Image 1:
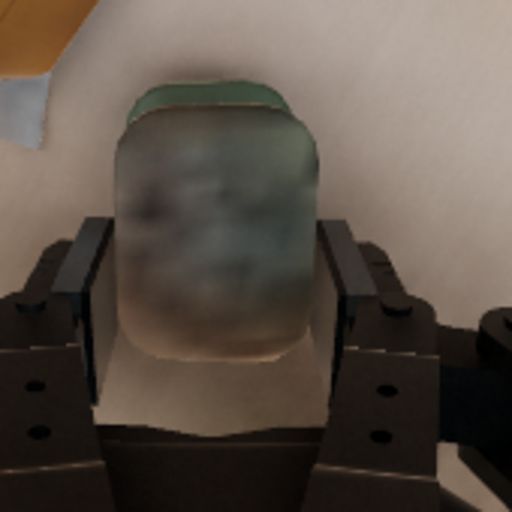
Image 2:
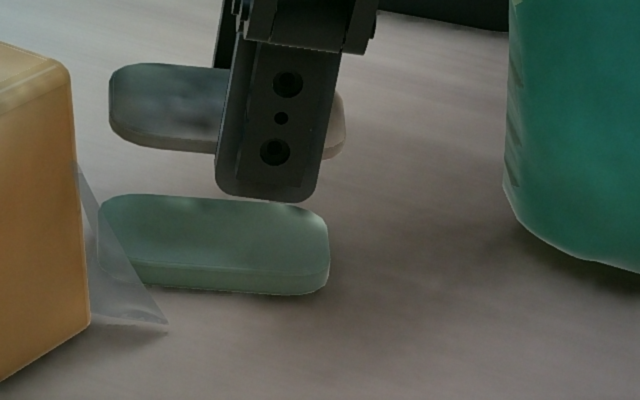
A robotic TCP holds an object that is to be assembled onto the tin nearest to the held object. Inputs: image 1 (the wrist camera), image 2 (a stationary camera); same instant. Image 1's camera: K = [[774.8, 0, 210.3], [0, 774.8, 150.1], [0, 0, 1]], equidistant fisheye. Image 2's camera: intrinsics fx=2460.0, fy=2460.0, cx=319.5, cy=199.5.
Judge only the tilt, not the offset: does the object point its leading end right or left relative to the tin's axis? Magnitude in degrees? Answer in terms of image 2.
1° left
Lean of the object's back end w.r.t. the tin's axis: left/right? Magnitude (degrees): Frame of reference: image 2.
1° right
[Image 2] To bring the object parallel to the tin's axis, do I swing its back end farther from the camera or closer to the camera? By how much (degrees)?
4° farther
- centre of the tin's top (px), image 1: [209, 196]
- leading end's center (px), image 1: [214, 235]
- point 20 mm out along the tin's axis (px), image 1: [213, 223]
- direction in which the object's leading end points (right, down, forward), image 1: [0.02, -0.23, 0.97]
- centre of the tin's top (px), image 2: [214, 231]
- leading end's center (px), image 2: [226, 119]
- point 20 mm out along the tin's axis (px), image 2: [222, 150]
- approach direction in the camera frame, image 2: [-0.11, 0.91, 0.39]
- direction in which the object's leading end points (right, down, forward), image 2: [-0.12, 0.89, 0.44]
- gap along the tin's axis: 28 mm
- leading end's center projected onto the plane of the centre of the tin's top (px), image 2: [214, 231]
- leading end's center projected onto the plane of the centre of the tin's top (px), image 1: [208, 197]
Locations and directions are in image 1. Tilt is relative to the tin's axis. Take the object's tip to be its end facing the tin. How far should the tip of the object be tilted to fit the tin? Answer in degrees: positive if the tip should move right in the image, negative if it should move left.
-4°
